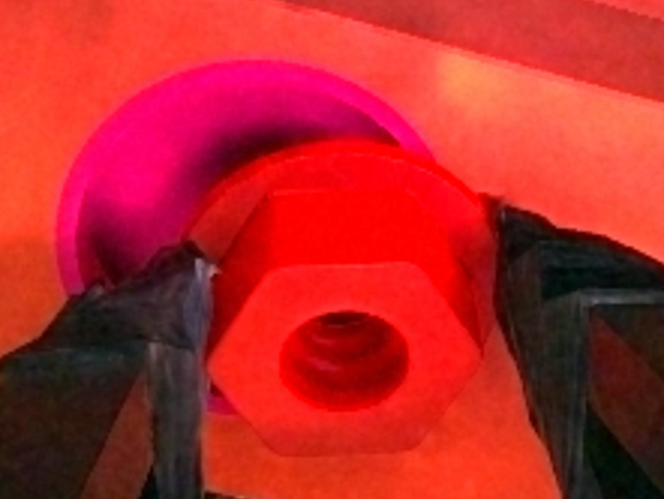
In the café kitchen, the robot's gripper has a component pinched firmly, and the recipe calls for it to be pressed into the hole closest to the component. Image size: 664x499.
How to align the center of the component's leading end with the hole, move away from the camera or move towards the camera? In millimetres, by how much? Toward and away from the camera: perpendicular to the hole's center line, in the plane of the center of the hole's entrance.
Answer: Towards, 1 mm
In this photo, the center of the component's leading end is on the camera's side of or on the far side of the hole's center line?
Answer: Far side
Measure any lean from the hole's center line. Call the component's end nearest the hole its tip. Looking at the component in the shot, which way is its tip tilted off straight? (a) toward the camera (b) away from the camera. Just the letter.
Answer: a
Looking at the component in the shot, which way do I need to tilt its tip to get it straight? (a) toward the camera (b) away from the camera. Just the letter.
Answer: b
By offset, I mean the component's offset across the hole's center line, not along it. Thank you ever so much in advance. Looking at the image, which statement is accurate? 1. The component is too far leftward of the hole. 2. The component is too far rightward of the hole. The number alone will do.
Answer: 2
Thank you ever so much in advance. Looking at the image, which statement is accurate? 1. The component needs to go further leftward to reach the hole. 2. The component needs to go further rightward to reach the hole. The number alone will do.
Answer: 1
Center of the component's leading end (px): x=338, y=275
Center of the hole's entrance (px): x=256, y=246
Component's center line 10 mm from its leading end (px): x=342, y=339
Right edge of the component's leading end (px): x=501, y=273
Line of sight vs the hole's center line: 28°
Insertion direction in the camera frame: [-0.04, -0.34, 0.94]
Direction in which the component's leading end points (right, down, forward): [-0.05, -0.48, 0.88]
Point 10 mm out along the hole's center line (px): x=253, y=294
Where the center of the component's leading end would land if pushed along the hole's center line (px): x=337, y=259
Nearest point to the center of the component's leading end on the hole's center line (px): x=255, y=262
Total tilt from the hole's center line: 9°
